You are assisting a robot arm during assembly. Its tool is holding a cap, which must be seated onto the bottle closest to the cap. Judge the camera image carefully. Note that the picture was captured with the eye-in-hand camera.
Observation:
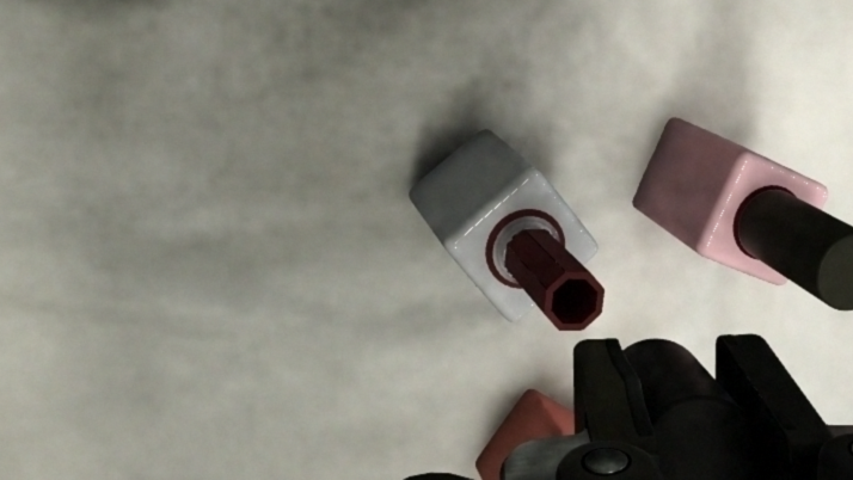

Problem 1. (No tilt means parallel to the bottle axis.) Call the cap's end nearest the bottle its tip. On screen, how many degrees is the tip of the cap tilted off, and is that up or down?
11°, down
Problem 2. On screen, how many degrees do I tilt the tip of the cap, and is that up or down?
11°, up
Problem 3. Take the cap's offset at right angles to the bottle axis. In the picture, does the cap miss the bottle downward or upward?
It misses downward in the picture.
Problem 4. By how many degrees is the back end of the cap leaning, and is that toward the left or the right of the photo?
13°, toward the left.
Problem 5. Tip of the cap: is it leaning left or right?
Right.
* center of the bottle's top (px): (574, 301)
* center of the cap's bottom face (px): (654, 389)
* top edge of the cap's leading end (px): (653, 337)
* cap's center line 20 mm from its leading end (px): (678, 426)
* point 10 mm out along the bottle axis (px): (592, 320)
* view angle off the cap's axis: 18°
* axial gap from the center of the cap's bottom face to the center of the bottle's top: 36.6 mm
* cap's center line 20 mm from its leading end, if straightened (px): (709, 448)
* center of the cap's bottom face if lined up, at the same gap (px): (649, 381)
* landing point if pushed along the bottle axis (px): (578, 308)
